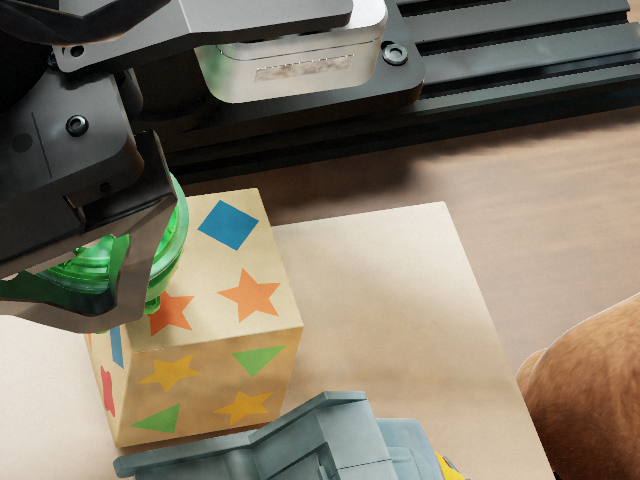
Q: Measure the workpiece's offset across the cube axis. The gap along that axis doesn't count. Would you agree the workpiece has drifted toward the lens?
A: Yes
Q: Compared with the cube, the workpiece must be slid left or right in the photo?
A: Right
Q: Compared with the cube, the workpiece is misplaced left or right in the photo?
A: Left
